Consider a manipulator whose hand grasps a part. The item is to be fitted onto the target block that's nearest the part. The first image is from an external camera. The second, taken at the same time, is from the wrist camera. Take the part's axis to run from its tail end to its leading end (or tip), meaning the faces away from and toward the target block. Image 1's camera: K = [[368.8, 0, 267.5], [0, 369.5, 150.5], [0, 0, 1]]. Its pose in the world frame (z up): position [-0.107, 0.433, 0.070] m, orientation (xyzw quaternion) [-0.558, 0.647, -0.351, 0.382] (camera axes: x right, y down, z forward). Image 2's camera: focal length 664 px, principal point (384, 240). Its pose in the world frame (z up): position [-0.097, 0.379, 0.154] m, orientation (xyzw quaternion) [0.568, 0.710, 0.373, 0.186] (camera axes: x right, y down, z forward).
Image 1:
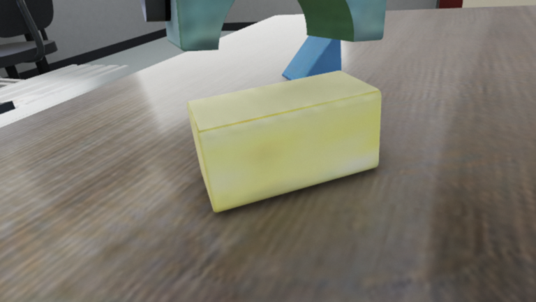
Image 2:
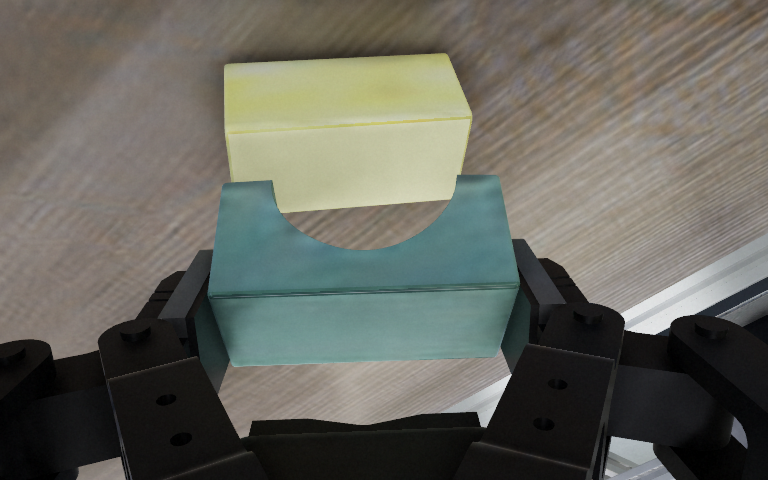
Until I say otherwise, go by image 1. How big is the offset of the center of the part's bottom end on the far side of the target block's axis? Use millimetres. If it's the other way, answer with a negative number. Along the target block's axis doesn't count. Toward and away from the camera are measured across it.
0.0
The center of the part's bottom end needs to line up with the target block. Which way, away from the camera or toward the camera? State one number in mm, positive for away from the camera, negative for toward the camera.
0.0
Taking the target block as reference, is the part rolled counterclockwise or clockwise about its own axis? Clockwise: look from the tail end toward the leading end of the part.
counterclockwise
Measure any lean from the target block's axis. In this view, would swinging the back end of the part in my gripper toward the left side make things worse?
No
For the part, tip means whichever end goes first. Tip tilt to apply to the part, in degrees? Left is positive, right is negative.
-5.0°
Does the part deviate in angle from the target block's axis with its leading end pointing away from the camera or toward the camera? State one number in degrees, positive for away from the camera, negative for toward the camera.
-6.0
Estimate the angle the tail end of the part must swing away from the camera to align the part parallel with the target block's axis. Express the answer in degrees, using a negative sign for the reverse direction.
-6.0
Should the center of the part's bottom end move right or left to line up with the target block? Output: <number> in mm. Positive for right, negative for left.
0.3
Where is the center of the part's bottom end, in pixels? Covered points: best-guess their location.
(273, 41)
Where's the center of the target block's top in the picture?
(279, 95)
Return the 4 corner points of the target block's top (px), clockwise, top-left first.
(183, 100), (339, 68), (384, 88), (196, 131)
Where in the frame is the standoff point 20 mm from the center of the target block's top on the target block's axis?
(273, 32)
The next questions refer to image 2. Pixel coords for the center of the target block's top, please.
(350, 170)
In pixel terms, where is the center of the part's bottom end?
(361, 220)
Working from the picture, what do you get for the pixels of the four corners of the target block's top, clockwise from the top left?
(220, 132), (474, 116), (459, 201), (235, 220)
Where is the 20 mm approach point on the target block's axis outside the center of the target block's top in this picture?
(361, 227)
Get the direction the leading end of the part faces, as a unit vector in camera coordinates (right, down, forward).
[-0.04, -0.79, 0.61]
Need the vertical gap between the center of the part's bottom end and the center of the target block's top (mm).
17.5
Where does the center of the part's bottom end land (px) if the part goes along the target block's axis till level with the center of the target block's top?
(352, 170)
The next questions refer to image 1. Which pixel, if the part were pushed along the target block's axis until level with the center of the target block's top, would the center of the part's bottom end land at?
(278, 95)
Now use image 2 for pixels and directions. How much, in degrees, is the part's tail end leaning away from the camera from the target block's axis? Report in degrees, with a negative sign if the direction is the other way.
3.0
